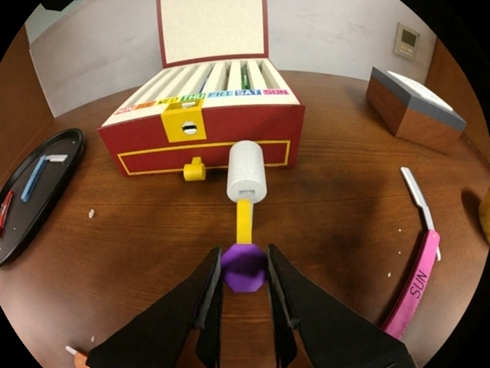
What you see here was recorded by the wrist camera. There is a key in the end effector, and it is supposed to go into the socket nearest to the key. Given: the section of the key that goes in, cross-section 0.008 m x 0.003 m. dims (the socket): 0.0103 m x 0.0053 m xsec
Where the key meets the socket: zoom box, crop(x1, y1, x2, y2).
crop(190, 180, 290, 280)
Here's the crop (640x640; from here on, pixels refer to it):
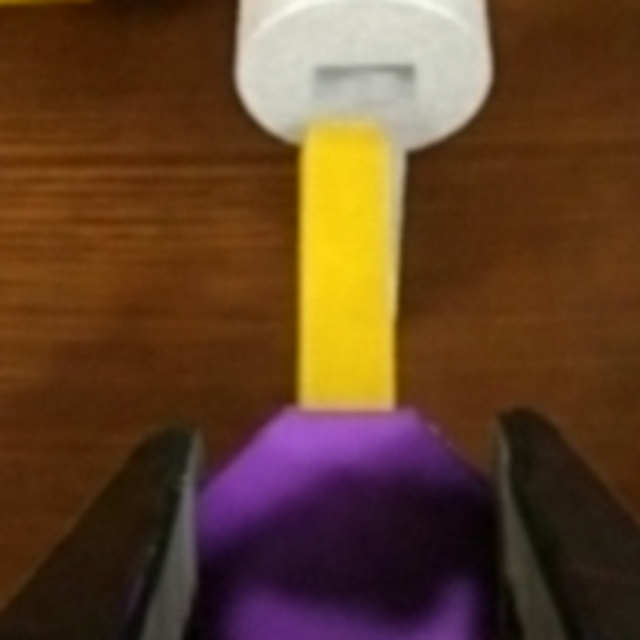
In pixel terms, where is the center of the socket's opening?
(363, 82)
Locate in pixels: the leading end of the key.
(344, 123)
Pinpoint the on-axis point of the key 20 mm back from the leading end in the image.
(345, 332)
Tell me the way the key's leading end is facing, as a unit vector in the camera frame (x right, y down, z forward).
[-0.01, -0.88, 0.47]
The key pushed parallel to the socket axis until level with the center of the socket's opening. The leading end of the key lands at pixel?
(343, 82)
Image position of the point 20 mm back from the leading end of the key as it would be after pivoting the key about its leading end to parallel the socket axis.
(344, 312)
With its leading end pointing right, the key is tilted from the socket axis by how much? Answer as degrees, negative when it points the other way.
0.0
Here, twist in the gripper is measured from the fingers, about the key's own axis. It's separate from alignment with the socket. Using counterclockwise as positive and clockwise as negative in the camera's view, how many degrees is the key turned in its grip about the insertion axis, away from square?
-7.0°
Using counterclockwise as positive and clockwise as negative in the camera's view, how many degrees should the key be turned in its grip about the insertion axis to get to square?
+7.0°
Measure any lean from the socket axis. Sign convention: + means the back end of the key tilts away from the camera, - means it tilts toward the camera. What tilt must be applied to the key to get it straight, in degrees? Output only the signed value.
-13.4
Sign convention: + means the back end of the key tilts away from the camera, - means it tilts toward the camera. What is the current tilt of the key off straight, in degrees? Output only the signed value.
+13.4
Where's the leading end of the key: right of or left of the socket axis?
left
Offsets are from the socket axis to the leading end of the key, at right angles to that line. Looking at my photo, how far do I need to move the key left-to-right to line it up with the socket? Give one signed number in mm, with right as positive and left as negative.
+1.9 mm
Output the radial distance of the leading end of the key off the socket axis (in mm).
1.9
